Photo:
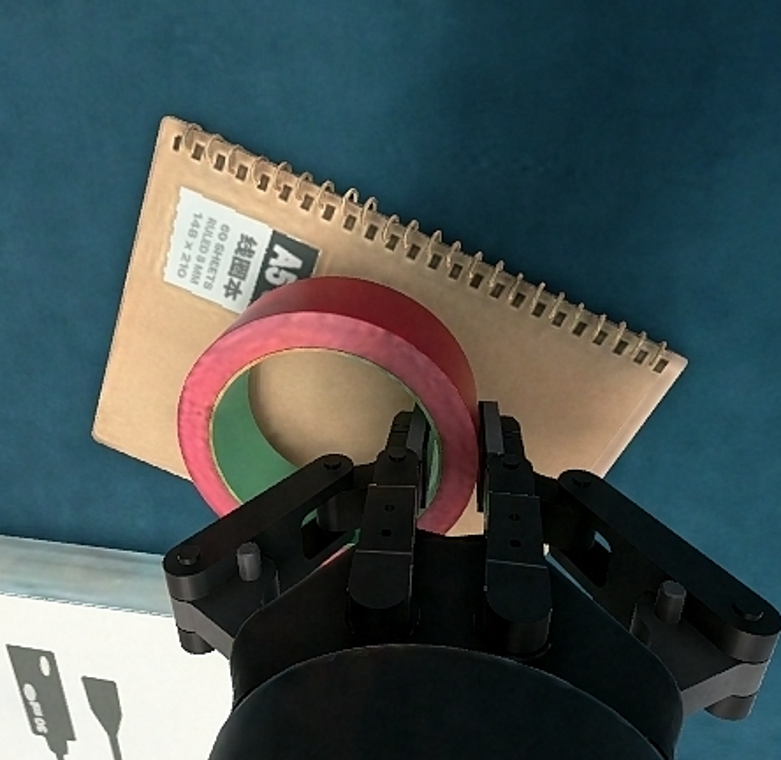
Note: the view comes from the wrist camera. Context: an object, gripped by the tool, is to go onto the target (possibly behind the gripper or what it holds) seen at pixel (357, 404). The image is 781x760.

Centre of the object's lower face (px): (343, 403)
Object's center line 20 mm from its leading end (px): (332, 431)
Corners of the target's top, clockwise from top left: (162, 108), (698, 358), (499, 619), (85, 441)
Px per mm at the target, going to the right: 2.4
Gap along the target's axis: 13.5 mm
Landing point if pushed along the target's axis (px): (348, 389)
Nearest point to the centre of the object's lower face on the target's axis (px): (352, 419)
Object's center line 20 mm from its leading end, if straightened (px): (333, 428)

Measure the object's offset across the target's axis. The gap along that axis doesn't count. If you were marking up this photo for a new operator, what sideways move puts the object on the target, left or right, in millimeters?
Right, 5.6 mm

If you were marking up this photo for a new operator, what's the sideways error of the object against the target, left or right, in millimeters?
Left, 5.6 mm

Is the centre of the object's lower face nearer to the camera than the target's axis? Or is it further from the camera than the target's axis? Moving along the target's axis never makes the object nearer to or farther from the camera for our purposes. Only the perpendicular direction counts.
Nearer

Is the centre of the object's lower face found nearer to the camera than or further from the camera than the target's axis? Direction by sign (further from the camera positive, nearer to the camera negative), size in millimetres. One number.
-5.4

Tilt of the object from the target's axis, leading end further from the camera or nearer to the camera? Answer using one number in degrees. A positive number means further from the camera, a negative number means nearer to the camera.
-3

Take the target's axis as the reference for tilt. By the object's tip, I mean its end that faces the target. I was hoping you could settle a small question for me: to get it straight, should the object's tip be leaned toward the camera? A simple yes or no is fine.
No
